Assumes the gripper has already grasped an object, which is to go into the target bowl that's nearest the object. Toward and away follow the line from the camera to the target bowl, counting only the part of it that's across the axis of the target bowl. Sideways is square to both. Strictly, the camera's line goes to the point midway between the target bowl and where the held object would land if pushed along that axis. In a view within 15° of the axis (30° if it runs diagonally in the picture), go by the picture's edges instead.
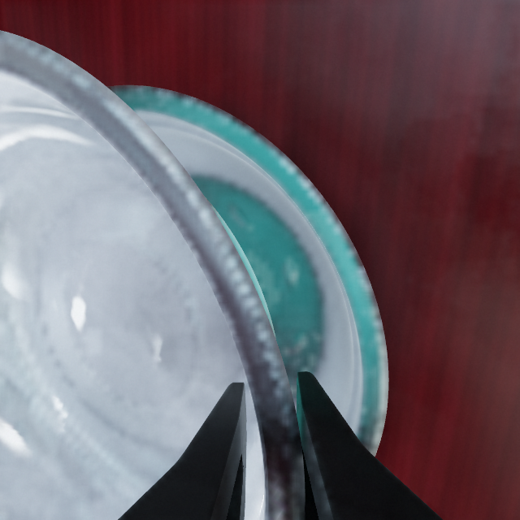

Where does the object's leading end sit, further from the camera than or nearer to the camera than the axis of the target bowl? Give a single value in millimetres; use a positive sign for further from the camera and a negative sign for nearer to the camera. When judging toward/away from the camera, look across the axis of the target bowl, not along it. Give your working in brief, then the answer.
Leading end at (128, 323), target bowl at (142, 342)
Gap along the axis ≈ 13.4 mm
Pushed straight in, it lands at (152, 309)
Its miss has a component of 25.5 px nearer to the camera
Scale that way ≈ 1.89 px/mm
Offset = 25.5 / 1.89 = 13.5 mm
Answer: -13.5
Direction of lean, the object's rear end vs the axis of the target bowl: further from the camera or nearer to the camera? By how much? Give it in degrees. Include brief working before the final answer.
If it were straight, the object would be seen about 48° from end-on
It's seen about 50° from end-on
Its rear end leans 50 - 48 = 2° further from the camera, so its leading end points nearer to the camera
Answer: 2° further
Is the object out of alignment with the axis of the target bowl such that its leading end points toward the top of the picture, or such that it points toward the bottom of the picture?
Down
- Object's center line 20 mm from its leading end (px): (82, 346)
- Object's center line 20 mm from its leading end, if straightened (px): (85, 347)
